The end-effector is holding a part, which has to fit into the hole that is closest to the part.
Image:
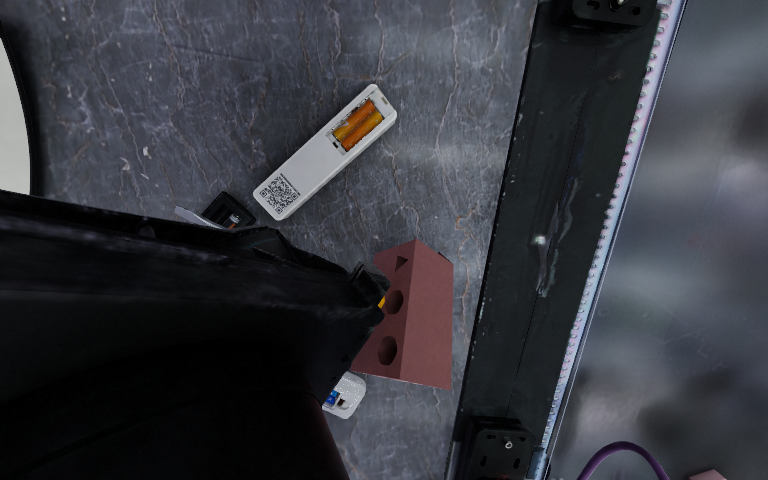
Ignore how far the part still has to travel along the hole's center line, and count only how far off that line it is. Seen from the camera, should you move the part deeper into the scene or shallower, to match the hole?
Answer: Shallower
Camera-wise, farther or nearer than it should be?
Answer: Farther
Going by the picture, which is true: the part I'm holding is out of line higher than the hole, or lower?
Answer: lower
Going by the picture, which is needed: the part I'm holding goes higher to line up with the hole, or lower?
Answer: higher
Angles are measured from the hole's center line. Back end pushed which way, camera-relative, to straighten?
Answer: Toward the camera.
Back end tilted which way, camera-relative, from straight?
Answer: Away from the camera.
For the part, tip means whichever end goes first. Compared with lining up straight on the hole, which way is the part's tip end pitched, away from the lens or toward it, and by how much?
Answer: Toward the lens, 10.5°
